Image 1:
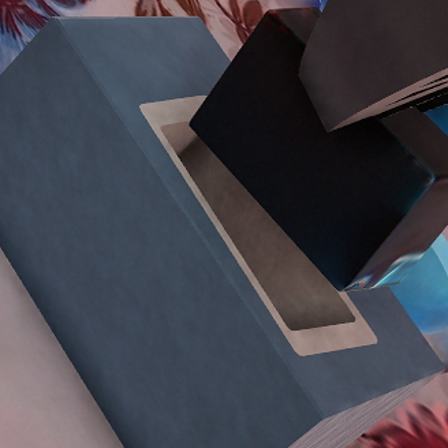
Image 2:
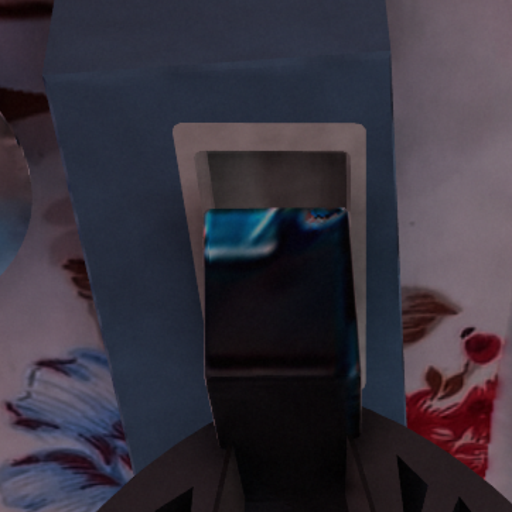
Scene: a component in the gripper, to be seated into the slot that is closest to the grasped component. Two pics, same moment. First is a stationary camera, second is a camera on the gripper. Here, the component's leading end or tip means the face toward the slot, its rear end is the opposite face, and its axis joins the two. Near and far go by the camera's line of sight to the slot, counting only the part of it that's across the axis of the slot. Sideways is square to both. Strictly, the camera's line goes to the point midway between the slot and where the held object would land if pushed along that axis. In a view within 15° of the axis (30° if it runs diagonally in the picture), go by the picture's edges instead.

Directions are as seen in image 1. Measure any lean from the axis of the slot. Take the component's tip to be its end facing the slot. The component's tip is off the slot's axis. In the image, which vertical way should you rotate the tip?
Up
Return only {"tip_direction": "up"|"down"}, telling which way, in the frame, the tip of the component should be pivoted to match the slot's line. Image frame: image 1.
{"tip_direction": "up"}
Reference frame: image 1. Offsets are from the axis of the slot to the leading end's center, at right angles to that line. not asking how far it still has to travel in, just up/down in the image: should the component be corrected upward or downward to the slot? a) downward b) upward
b
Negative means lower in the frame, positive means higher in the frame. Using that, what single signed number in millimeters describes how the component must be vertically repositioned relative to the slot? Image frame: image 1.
+1.5 mm
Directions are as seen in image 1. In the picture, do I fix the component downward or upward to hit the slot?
Fix it upward in the picture.
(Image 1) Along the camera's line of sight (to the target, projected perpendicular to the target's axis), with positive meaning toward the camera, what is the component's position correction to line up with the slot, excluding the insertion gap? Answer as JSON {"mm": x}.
{"mm": -0.8}
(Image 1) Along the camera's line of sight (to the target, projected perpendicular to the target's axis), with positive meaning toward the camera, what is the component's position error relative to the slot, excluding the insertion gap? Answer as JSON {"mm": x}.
{"mm": 0.8}
